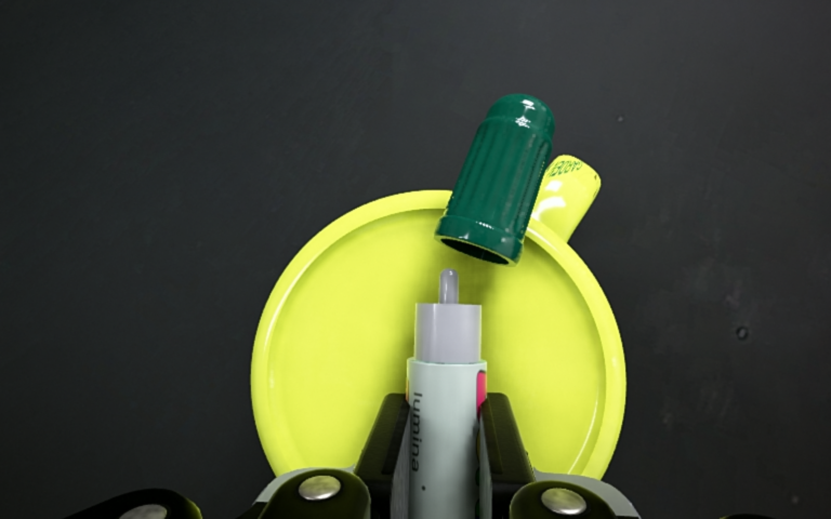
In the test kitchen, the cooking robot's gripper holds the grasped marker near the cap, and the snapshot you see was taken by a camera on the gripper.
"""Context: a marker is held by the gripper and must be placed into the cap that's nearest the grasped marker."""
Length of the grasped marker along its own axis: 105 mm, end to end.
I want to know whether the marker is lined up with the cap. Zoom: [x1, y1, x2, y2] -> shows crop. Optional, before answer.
[230, 129, 620, 519]
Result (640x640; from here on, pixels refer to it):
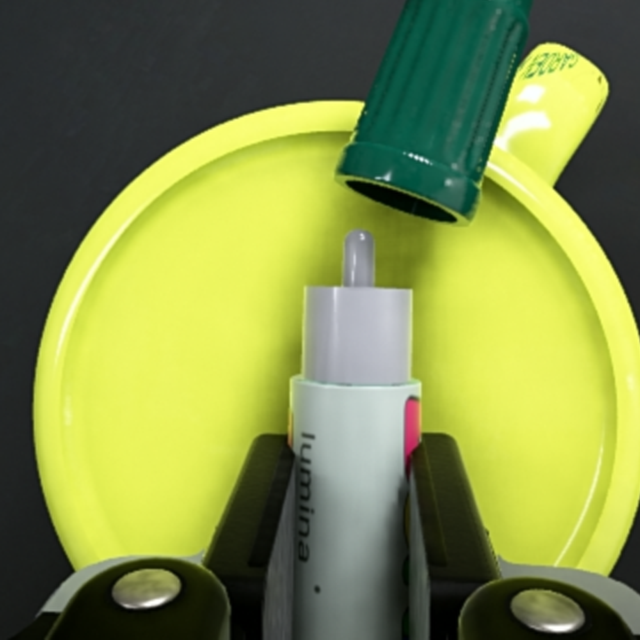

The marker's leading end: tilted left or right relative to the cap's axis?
Left

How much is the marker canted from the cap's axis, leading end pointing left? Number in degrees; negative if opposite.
19

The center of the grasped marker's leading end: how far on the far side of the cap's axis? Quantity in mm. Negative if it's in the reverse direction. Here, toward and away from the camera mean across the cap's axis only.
0.6

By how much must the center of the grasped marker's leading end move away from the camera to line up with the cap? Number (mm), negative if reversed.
-0.6

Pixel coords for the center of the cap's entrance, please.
(400, 201)

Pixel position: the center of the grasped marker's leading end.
(359, 228)

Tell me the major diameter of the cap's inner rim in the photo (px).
119

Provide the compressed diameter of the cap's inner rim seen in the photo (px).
18

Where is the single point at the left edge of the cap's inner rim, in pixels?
(344, 182)

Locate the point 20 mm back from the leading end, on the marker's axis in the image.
(356, 388)

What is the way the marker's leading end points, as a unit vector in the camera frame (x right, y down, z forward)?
[0.02, -0.99, 0.11]

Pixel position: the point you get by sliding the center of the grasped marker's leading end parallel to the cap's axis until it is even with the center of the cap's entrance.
(372, 192)
